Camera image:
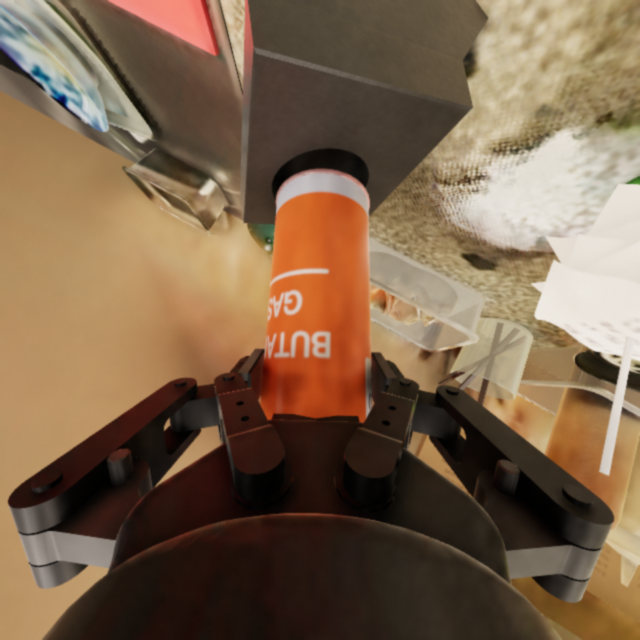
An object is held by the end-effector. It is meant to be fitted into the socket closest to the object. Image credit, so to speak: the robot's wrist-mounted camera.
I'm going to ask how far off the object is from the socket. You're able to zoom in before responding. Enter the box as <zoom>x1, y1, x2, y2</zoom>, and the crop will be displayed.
<zoom>110, 110, 500, 500</zoom>
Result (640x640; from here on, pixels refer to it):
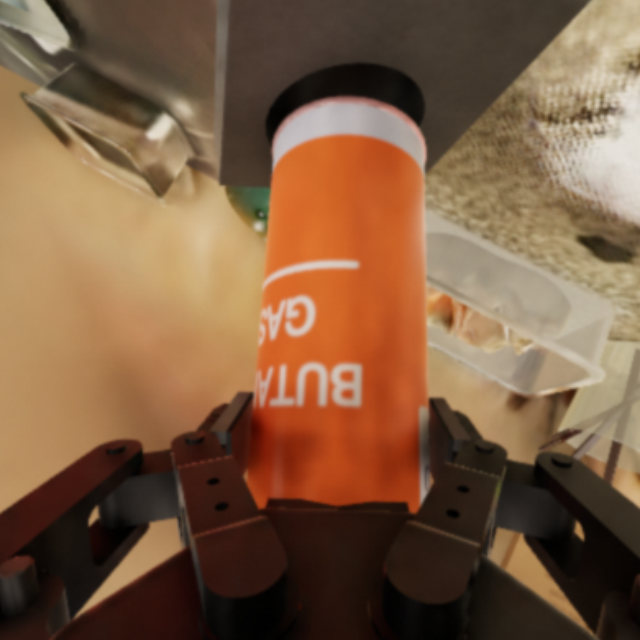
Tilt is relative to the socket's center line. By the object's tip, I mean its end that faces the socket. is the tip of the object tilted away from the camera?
yes
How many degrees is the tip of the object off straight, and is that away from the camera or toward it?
8.7°, away from the camera
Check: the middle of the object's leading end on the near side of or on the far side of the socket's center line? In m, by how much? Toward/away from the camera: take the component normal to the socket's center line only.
far side, 0.0051 m
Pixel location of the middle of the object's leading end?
(348, 157)
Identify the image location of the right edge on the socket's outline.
(424, 112)
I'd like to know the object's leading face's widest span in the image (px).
153 px
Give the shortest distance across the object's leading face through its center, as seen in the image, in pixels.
108 px
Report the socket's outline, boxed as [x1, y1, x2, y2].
[265, 63, 424, 170]
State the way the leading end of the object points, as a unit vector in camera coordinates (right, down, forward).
[0.03, -0.97, 0.24]
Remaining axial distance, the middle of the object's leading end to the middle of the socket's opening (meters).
0.0107 m
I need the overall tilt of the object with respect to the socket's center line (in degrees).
12.2 degrees
